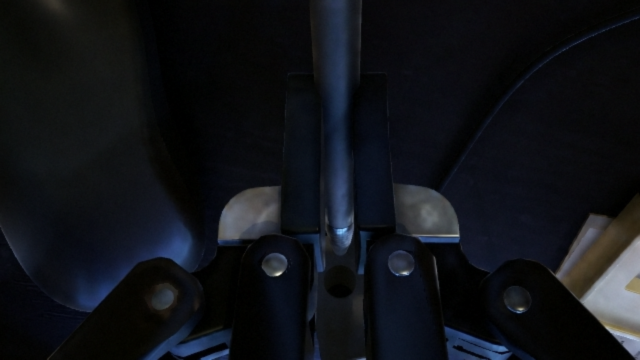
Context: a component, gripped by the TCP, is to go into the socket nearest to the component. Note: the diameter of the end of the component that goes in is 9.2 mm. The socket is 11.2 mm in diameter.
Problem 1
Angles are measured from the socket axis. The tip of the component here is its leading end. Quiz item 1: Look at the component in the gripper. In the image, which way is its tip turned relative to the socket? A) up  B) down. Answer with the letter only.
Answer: B
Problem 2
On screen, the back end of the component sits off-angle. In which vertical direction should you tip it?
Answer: Down
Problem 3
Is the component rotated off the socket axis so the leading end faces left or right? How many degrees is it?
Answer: Right, 1°
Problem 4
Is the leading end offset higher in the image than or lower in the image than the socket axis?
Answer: Higher
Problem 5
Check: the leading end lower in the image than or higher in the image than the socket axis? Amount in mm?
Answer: Higher, 4.7 mm
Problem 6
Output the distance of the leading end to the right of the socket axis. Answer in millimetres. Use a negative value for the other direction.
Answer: 0.0
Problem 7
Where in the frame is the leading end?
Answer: [340, 249]
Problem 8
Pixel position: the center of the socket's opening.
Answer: [340, 281]
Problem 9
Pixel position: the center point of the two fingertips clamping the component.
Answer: [337, 100]
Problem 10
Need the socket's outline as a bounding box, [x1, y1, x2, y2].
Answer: [323, 265, 356, 297]
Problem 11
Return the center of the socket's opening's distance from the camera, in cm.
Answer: 21.1 cm
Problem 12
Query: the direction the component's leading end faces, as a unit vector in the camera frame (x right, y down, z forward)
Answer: [0.04, 0.55, 0.83]
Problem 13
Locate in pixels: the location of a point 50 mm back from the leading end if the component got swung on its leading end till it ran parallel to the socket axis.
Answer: [341, 193]
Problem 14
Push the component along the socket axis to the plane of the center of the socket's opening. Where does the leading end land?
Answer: [339, 267]
